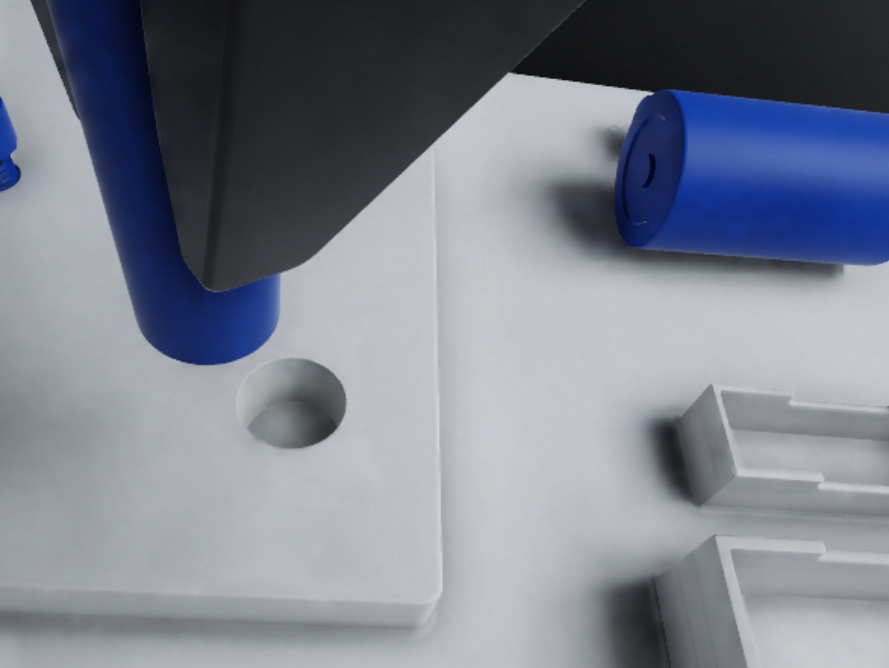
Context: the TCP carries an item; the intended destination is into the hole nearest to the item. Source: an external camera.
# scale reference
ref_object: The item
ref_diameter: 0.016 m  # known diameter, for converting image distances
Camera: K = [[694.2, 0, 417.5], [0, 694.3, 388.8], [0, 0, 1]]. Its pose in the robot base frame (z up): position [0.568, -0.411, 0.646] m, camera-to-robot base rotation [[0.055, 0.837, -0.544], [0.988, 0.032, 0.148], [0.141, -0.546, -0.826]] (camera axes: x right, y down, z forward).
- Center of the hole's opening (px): (292, 401)
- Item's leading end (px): (209, 308)
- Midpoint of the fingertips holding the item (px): (211, 204)
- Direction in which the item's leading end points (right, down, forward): [-0.18, 0.50, 0.85]
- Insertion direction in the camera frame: [-0.14, 0.55, 0.83]
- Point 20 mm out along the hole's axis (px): (291, 321)
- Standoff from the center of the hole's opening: 29.9 mm
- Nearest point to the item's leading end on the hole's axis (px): (290, 271)

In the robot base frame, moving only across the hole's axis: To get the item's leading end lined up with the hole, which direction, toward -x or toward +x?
-x

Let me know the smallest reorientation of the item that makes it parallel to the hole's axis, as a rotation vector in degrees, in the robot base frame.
[2, -3, 0]

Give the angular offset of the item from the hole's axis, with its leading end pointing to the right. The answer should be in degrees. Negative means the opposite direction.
-2

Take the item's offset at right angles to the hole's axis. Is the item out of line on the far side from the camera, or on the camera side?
On the camera side, 5.2 mm.

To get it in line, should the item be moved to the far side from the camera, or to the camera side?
To the far side from the camera, 5.2 mm.

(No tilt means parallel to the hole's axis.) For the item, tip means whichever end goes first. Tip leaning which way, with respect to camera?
Away from the camera.

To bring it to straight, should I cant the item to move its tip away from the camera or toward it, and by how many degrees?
Tip toward the camera, 3°

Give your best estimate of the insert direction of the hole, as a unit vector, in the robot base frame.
[0.00, 0.00, -1.00]

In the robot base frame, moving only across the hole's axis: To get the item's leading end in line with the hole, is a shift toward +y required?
Yes

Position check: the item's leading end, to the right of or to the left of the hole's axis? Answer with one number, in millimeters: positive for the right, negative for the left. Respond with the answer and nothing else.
-9.7

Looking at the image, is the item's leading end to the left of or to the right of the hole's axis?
Left
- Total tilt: 4°
